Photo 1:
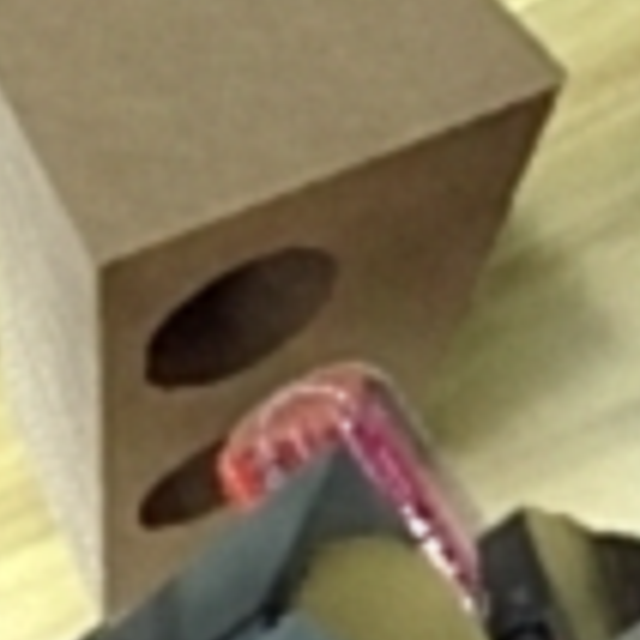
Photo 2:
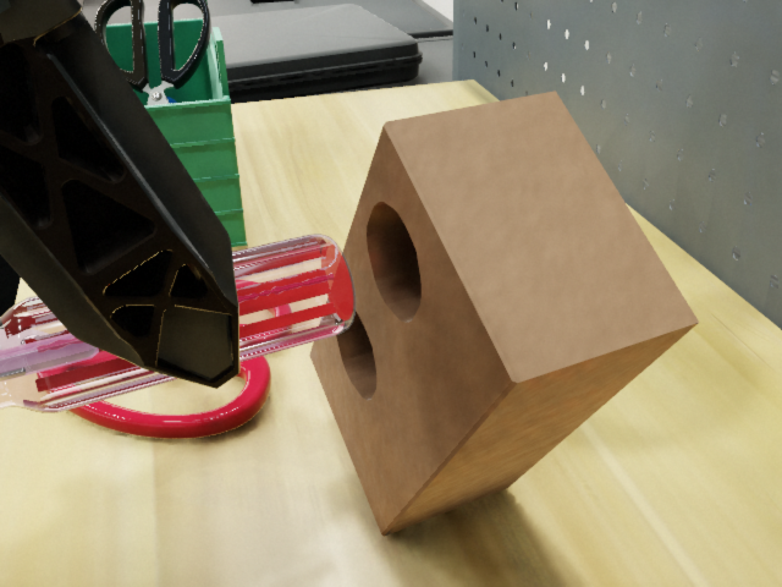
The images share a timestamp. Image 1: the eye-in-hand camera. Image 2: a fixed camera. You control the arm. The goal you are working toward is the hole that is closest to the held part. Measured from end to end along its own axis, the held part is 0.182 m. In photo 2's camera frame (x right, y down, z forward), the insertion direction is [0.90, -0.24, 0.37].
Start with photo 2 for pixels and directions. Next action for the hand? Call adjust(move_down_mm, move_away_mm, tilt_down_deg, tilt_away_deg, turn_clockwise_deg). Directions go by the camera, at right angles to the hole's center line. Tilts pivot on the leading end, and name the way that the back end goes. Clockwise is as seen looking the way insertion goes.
adjust(-0.9, -1.5, 0, 0, 0)
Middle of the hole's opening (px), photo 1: [244, 320]
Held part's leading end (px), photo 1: [295, 411]
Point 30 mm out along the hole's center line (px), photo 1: [381, 544]
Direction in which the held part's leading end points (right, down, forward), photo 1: [-0.47, -0.69, 0.56]
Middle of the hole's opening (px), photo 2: [392, 262]
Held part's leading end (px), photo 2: [340, 280]
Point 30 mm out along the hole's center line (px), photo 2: [262, 295]
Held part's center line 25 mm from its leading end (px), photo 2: [227, 309]
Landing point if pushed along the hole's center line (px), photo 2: [391, 267]
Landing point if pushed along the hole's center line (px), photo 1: [243, 327]
